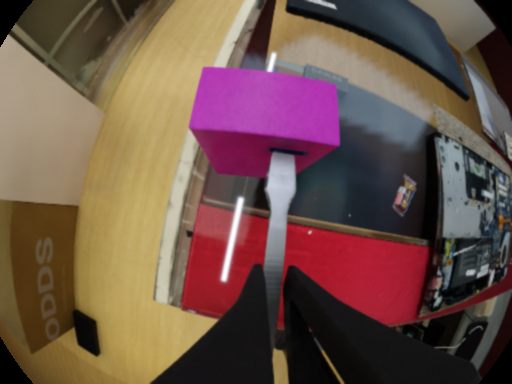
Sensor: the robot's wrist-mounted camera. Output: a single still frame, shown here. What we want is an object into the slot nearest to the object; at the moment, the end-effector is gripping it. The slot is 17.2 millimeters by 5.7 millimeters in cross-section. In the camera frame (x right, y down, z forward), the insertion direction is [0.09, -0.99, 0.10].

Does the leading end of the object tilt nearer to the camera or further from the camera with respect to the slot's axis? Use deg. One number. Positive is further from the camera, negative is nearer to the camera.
+1
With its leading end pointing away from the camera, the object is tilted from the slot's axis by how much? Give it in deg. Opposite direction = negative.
+1
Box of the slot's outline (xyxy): [269, 147, 306, 155]
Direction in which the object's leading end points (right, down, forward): [0.09, -0.99, 0.11]
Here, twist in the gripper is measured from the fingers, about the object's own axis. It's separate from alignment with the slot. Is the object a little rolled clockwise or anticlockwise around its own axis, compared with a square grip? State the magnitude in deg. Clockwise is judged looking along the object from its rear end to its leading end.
0 degrees
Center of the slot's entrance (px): x=287, y=151
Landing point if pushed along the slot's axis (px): x=283, y=147
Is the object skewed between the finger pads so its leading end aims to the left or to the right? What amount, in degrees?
0 degrees
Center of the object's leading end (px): x=283, y=151
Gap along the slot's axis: 2.3 mm
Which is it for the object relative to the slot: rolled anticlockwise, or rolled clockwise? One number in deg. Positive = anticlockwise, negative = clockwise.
+2
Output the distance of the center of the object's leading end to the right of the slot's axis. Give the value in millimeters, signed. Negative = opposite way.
-2.0
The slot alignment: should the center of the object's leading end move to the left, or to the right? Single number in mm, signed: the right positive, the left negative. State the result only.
+2.0
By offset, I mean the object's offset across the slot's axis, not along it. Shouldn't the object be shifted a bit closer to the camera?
No
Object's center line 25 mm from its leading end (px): x=279, y=208
